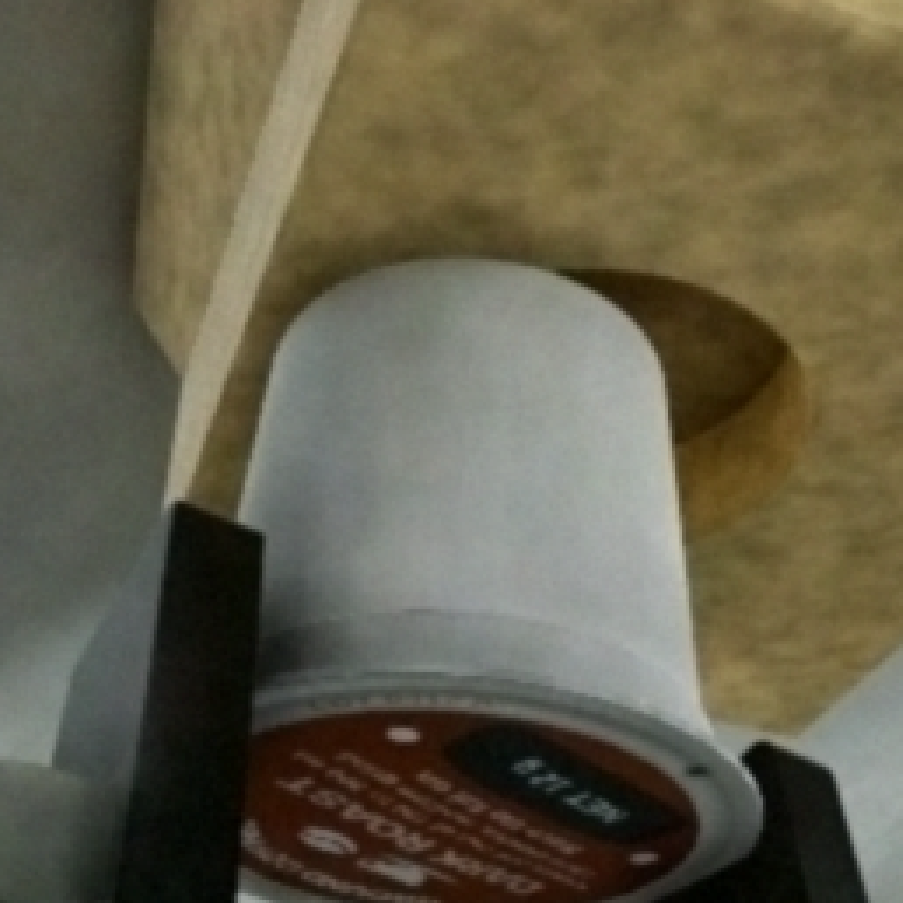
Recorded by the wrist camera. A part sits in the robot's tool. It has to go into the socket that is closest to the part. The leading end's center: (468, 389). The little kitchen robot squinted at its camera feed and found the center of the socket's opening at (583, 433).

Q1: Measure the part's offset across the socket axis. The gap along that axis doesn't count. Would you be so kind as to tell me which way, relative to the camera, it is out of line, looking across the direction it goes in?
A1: Toward the camera
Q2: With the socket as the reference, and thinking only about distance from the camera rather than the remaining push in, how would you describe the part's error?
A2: Closer to the camera than the target
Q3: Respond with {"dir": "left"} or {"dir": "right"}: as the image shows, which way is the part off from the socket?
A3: {"dir": "left"}
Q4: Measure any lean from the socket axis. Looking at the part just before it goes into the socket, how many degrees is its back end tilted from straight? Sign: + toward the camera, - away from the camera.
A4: -2°
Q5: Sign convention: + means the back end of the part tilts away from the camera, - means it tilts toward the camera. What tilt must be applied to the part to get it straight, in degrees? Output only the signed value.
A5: -2
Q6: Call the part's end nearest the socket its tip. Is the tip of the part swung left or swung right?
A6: It's swung right.
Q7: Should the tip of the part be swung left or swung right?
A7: It should be swung left.
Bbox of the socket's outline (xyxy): [359, 270, 812, 561]
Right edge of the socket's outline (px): (810, 432)
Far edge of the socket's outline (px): (577, 562)
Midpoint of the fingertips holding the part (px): (463, 697)
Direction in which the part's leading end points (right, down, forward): [0.05, -0.85, 0.52]
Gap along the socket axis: 1.6 mm
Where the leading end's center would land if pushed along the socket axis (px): (468, 376)
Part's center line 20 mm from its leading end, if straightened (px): (463, 561)
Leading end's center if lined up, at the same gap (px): (583, 445)
